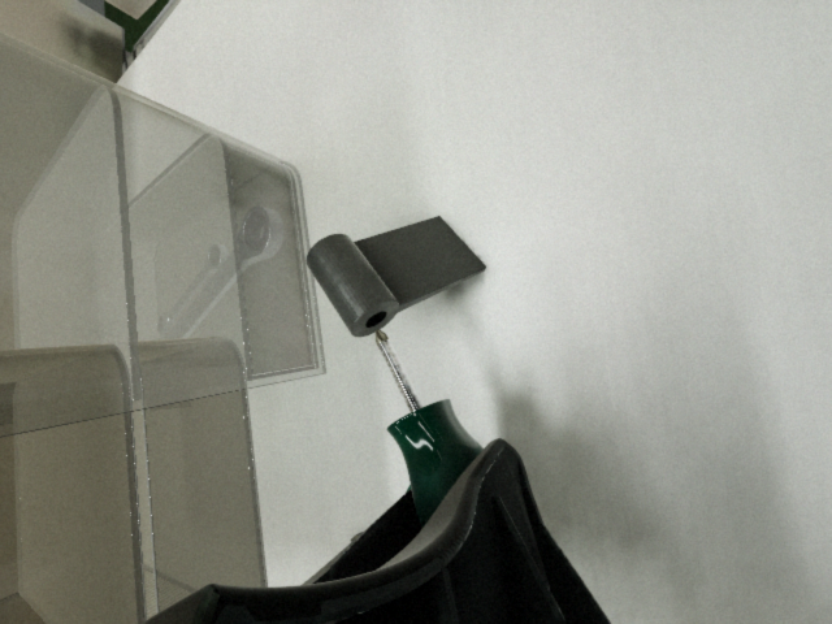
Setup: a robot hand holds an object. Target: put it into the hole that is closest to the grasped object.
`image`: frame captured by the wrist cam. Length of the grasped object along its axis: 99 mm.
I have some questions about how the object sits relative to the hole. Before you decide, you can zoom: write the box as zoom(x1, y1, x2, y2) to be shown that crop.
zoom(320, 280, 450, 410)
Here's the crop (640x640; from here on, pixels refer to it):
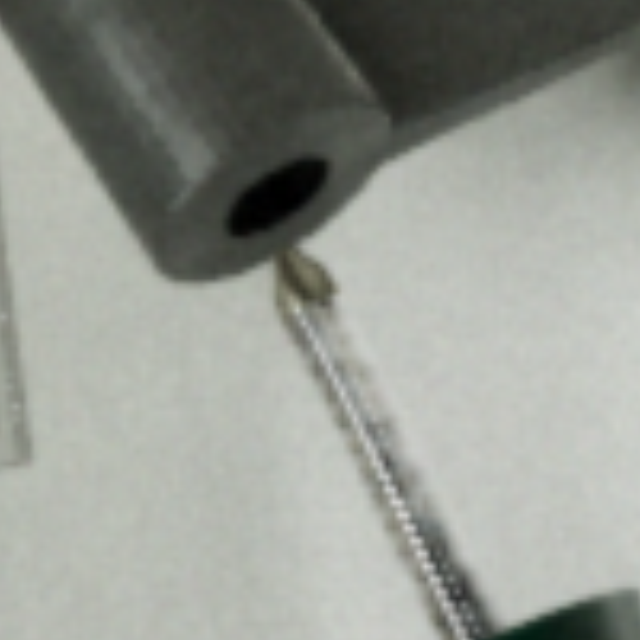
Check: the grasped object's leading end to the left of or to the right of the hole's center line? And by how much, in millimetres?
Left, 2.3 mm
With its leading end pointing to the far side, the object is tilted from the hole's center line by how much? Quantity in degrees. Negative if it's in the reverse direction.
-2
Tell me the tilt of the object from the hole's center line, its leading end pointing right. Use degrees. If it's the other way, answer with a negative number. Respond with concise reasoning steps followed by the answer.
Leading end at (283, 251)
30 mm back along its center line: (426, 546)
If it were straight, that would be at (466, 519)
The difference has a component of 47.9 px left
At about 11.76 px/mm, that's 47.9 / 11.76 = 4.1 mm
Its back end leans asin(4.1 / 30) = 8° that way, so its leading end points right
Final answer: 8
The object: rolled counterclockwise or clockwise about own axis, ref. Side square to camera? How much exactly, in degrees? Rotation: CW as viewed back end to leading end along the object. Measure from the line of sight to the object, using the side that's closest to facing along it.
Unclear from this view: somewhere between 41° clockwise and 4° counterclockwise. A closer look or another angle would help.
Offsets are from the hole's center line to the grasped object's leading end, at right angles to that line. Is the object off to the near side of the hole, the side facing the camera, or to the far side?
far
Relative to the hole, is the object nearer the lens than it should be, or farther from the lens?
Farther
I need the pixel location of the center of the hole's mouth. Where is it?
(277, 197)
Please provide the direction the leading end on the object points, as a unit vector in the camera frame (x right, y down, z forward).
[-0.45, -0.82, 0.34]
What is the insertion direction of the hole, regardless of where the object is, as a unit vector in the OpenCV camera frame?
[-0.56, -0.74, 0.36]
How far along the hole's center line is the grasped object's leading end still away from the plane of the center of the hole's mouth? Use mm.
2.2 mm
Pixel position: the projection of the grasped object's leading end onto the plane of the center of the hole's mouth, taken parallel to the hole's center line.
(270, 233)
